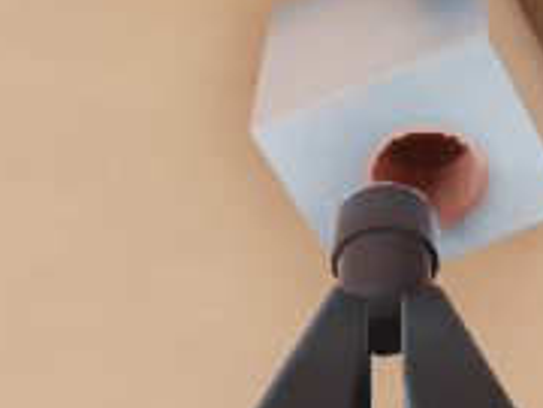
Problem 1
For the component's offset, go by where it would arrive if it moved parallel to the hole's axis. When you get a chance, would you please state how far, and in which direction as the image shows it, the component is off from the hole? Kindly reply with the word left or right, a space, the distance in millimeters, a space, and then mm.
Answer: left 3.6 mm
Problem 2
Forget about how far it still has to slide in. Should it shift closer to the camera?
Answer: Yes
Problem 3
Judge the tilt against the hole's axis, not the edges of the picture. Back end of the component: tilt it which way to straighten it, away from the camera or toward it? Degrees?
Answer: Toward the camera, 9.6°
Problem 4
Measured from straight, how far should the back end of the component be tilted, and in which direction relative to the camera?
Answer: 9.6°, toward the camera
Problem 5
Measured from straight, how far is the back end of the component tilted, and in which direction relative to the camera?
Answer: 9.6°, away from the camera
